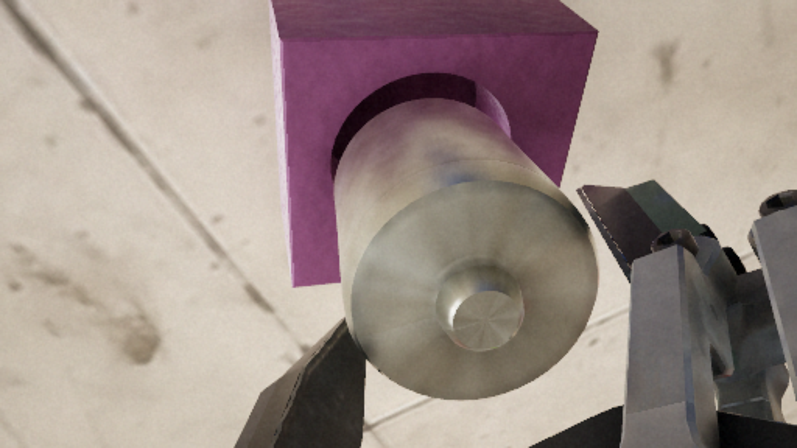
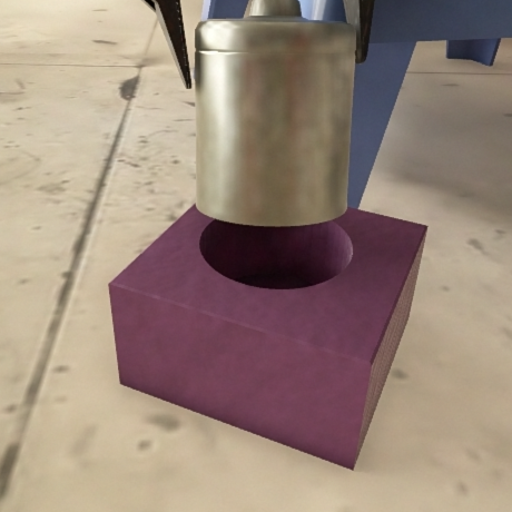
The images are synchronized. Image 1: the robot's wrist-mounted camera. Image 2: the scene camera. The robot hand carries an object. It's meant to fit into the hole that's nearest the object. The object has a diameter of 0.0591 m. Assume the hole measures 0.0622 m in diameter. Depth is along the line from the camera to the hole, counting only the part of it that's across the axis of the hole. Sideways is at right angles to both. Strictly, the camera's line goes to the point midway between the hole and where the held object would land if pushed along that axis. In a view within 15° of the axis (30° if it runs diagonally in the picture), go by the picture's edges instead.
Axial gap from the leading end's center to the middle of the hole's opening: 0.018 m
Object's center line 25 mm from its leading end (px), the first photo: (442, 222)
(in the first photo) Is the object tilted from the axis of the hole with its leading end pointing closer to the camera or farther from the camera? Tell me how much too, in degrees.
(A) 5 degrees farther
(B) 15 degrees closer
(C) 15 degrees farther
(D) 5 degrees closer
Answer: C
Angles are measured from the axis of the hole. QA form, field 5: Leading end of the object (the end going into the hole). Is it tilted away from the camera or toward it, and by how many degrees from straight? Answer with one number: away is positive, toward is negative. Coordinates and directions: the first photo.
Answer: 15°
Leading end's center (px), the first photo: (428, 191)
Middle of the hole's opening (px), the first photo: (422, 159)
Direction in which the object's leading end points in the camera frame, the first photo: [-0.11, -0.40, 0.91]
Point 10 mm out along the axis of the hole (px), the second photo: (277, 221)
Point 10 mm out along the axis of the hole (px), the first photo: (430, 175)
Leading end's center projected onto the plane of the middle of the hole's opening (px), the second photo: (269, 242)
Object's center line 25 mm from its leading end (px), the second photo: (272, 141)
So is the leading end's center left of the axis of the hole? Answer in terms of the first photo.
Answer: Yes
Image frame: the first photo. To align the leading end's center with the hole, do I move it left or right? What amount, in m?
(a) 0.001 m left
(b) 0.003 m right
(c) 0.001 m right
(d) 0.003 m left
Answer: b
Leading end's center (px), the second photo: (271, 204)
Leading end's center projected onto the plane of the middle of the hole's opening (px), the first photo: (415, 162)
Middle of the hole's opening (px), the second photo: (276, 242)
